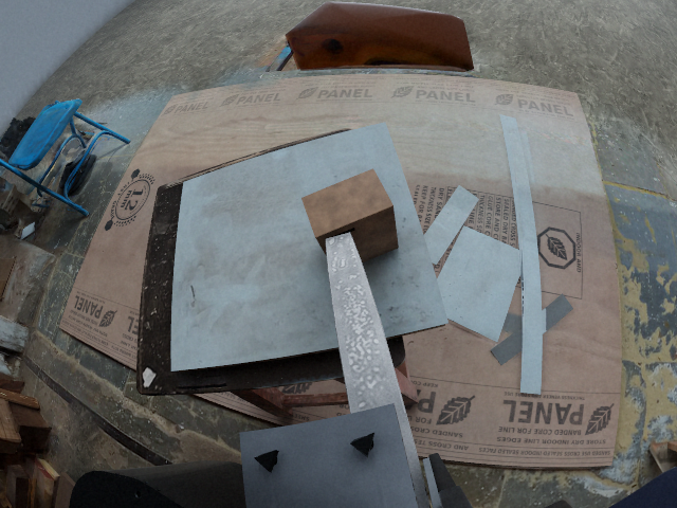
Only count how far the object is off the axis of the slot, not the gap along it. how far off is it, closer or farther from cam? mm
closer, 4 mm
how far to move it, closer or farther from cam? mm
farther, 4 mm
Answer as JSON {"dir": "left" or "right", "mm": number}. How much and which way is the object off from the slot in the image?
{"dir": "left", "mm": 3}
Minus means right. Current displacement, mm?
3 mm
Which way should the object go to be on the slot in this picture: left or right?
right
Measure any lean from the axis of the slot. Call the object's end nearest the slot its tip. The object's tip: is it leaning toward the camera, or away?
away
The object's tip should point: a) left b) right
a
